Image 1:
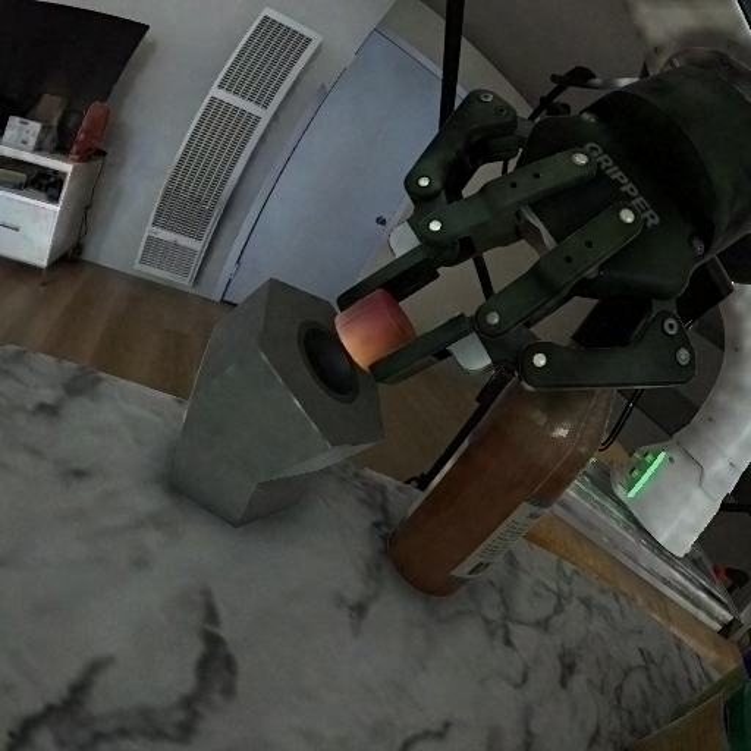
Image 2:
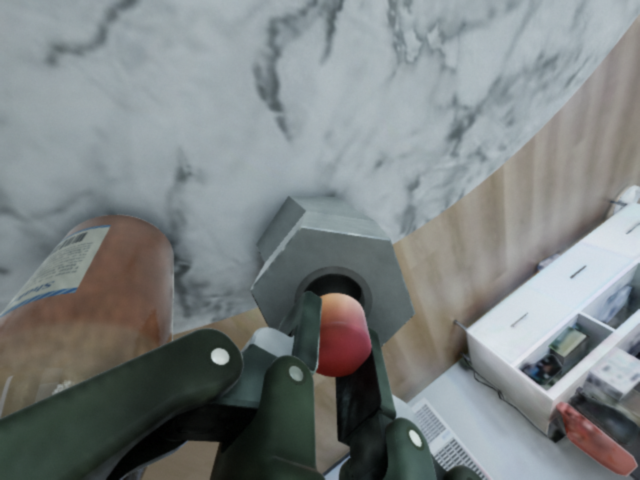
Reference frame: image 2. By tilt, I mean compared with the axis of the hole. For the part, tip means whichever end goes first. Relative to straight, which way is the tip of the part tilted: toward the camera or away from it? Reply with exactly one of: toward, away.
toward

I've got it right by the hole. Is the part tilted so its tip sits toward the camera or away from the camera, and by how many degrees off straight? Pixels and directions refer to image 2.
Tip toward the camera, 5°
